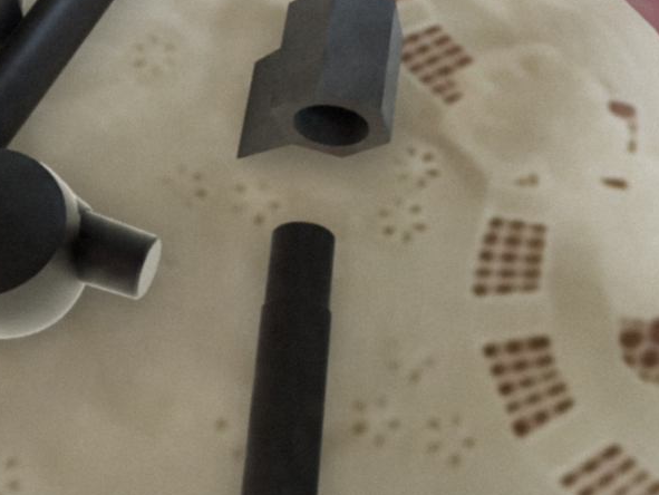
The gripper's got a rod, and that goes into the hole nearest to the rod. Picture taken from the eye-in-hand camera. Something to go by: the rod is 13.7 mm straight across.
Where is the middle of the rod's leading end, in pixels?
(303, 234)
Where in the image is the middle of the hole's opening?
(330, 126)
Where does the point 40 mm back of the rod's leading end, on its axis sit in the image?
(285, 431)
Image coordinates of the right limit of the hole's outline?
(369, 132)
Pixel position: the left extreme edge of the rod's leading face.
(271, 231)
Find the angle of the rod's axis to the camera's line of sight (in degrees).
65°
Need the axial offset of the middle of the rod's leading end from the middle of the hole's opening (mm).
24 mm
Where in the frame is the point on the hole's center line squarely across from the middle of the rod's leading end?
(314, 231)
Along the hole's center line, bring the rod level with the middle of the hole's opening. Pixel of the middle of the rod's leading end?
(319, 130)
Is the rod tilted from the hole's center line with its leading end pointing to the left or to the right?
Left
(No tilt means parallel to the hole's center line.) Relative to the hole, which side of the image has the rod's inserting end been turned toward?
Left
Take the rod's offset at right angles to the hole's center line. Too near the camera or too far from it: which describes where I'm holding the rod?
Too far from it.
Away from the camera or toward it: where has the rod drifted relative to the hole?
Away from it
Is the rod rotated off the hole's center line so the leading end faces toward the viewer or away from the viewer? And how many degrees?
Away, 1°
